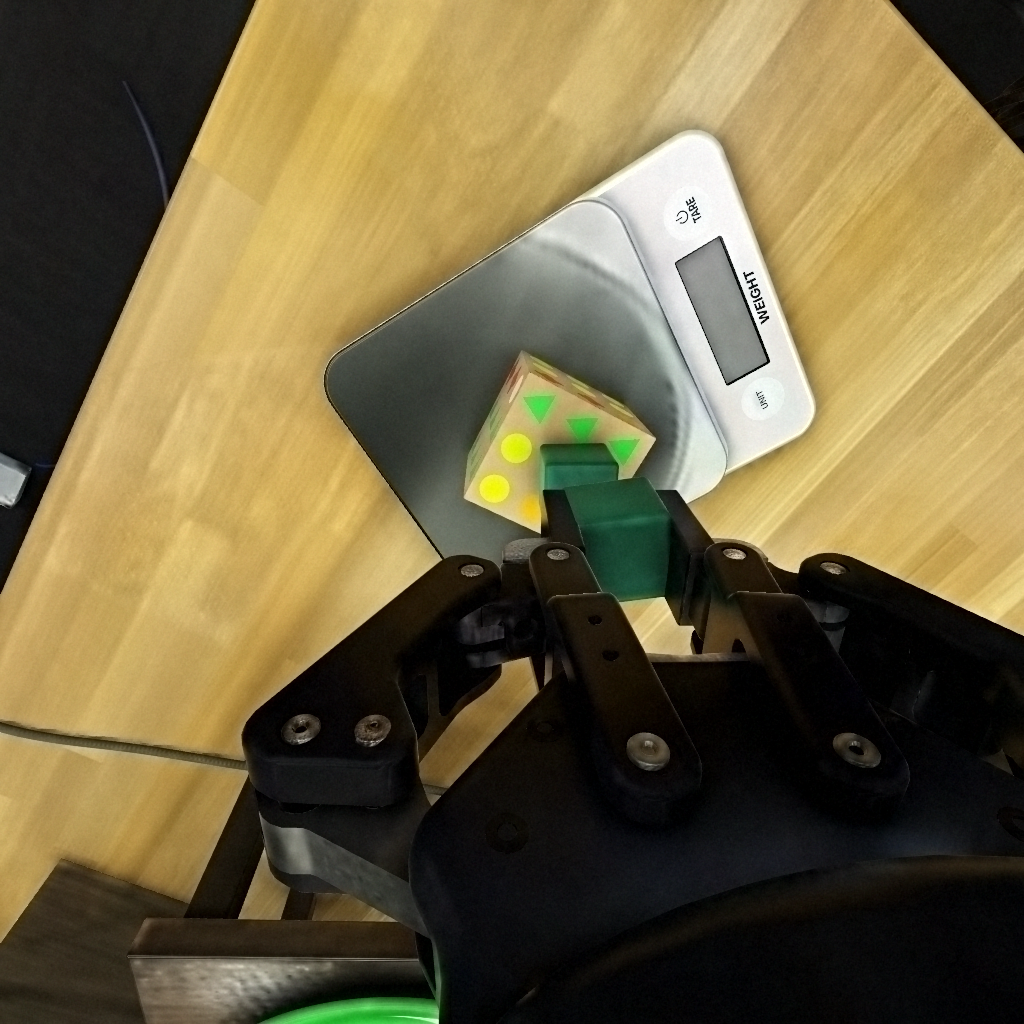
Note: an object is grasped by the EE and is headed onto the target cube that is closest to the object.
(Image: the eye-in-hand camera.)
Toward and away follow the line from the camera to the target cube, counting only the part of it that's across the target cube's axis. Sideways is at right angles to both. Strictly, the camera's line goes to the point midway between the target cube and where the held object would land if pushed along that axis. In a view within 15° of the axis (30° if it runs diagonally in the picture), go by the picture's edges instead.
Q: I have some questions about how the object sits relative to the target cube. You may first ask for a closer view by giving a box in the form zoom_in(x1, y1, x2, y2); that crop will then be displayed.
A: zoom_in(510, 390, 730, 610)
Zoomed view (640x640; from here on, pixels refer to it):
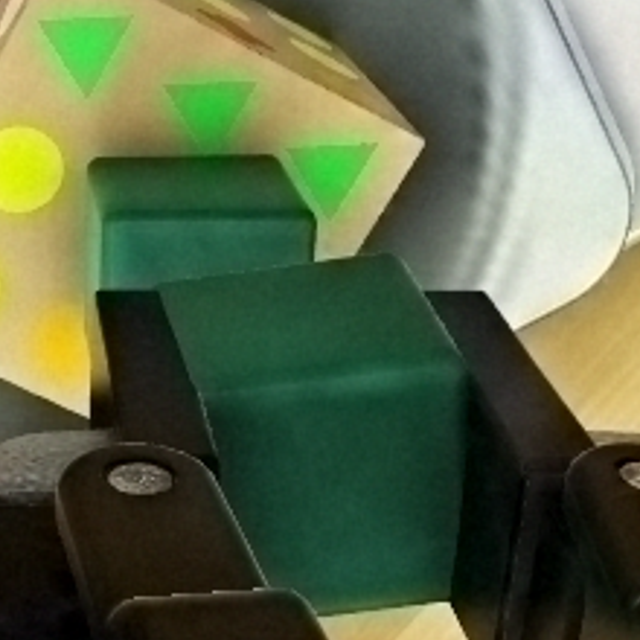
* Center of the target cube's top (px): [207, 316]
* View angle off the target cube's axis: 24 degrees

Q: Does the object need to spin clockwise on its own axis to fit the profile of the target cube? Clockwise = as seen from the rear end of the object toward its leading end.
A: Yes

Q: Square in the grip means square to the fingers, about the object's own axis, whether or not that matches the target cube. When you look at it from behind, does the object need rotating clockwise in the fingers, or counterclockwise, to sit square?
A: clockwise
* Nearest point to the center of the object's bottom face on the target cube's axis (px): [250, 429]
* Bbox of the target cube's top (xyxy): [99, 214, 319, 413]
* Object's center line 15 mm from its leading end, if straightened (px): [308, 441]

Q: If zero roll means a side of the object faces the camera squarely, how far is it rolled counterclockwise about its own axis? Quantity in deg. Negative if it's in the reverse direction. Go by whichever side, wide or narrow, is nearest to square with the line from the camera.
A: -15
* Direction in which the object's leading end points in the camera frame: [-0.02, -0.43, 0.90]
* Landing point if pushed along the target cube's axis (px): [231, 269]
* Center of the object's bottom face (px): [279, 376]

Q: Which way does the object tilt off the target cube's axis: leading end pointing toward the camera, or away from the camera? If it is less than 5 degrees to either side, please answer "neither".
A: neither
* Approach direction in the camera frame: [-0.04, -0.40, 0.92]

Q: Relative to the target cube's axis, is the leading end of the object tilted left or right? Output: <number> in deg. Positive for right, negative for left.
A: 1

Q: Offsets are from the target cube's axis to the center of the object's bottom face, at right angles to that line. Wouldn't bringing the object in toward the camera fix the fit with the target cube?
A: No
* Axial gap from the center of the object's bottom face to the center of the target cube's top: 30.8 mm
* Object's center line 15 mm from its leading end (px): [306, 447]
